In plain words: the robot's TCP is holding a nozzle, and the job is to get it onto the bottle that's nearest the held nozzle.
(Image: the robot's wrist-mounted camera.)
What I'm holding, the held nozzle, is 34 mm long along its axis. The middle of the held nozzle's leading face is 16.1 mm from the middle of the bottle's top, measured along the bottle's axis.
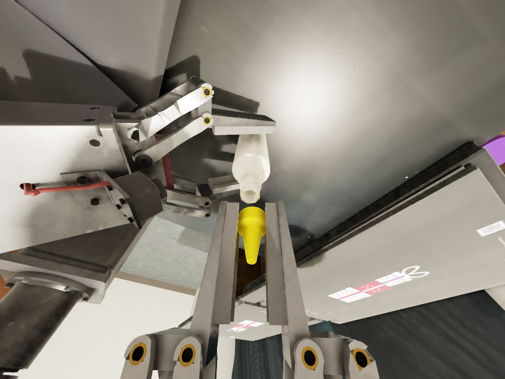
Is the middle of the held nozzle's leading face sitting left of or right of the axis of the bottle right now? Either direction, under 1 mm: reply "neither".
Right

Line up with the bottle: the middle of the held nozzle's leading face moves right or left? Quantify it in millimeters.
Left, 2.2 mm

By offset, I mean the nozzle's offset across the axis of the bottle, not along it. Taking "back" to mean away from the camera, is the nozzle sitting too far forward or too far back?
too far back

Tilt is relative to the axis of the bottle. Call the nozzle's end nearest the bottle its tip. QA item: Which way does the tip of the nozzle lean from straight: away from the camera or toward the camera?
The tip leans 4.3° away from the camera.

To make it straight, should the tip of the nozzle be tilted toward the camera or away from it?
The tip should be tilted 4.3° toward the camera.
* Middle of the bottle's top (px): (249, 196)
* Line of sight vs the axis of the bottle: 41.1°
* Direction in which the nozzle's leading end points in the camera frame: [0.01, -0.56, 0.83]
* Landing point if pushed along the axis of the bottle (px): (252, 201)
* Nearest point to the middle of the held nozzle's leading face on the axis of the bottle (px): (249, 211)
